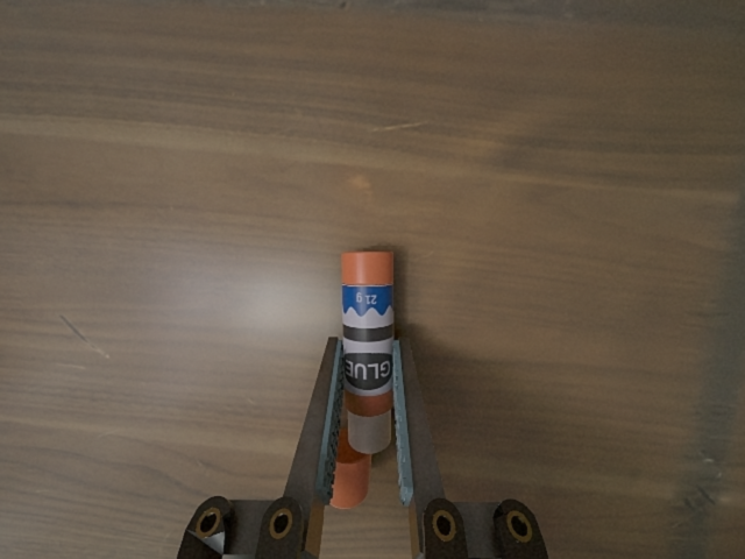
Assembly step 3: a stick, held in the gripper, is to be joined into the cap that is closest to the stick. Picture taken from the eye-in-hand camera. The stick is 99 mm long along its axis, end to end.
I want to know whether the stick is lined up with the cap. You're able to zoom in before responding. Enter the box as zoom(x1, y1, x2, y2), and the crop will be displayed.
zoom(250, 220, 510, 480)
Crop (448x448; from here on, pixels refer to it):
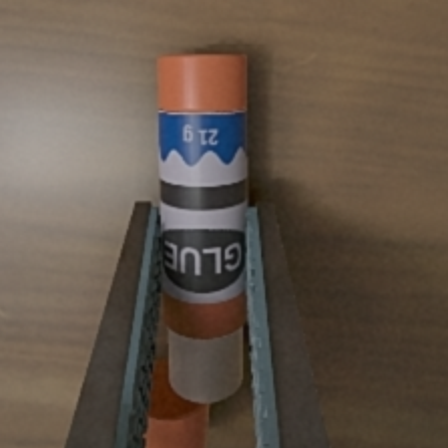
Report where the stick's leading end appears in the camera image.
(205, 374)
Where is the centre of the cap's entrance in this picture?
(169, 386)
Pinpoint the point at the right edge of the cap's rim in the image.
(206, 389)
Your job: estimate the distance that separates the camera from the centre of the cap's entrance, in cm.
16.0 cm
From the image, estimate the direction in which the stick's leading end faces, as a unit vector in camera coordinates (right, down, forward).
[0.01, 1.00, 0.08]
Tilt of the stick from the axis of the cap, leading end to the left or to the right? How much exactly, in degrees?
5° right
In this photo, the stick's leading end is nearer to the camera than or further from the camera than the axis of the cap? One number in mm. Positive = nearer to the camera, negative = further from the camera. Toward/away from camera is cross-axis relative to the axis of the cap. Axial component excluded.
1.5
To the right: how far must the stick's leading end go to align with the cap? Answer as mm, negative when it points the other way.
-11.1
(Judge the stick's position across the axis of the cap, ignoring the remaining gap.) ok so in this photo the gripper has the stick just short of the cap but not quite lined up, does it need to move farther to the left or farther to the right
farther to the left
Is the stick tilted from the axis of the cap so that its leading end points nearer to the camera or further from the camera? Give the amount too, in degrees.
1° further
